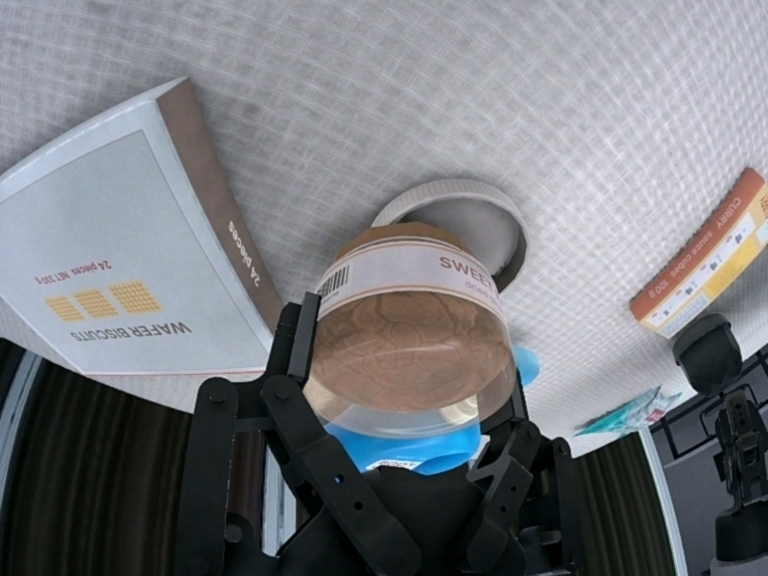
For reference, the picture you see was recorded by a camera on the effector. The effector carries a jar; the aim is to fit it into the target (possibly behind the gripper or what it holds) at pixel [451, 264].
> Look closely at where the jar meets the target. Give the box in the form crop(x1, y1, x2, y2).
crop(200, 100, 590, 490)
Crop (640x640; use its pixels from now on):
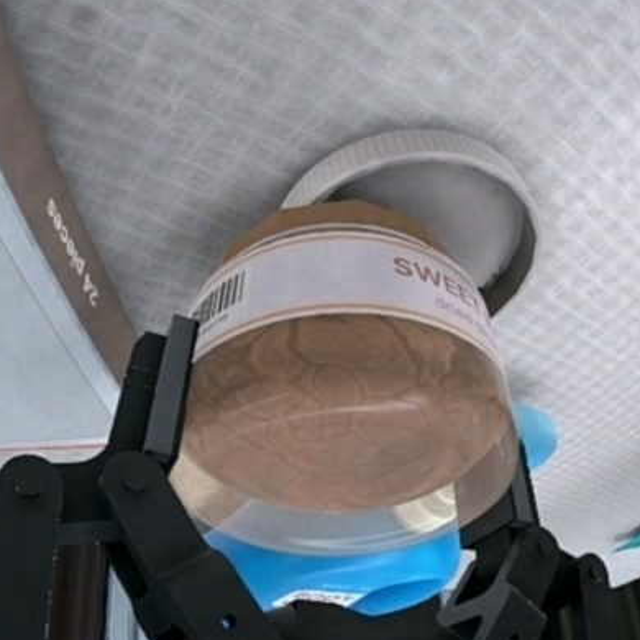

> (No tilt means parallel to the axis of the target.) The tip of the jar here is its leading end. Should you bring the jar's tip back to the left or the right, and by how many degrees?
The left, 3°

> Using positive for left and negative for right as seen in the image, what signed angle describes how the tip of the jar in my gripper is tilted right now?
-3°

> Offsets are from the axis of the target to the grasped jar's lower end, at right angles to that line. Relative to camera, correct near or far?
Near

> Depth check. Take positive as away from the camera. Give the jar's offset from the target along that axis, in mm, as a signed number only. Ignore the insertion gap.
+3.2

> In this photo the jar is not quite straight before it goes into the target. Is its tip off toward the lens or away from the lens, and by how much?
Away from the lens, 4°

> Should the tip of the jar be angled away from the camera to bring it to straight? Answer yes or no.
no

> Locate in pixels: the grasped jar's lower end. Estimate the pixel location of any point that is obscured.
x=336, y=307

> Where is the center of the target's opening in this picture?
x=413, y=269

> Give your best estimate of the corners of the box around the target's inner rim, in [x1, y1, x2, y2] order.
[283, 161, 535, 350]

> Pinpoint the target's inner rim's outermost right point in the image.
x=536, y=245

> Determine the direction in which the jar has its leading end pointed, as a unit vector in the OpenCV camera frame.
[0.01, -0.69, 0.72]

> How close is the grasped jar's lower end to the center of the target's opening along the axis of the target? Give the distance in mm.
5.6 mm

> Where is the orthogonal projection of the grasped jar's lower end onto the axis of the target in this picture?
x=416, y=283
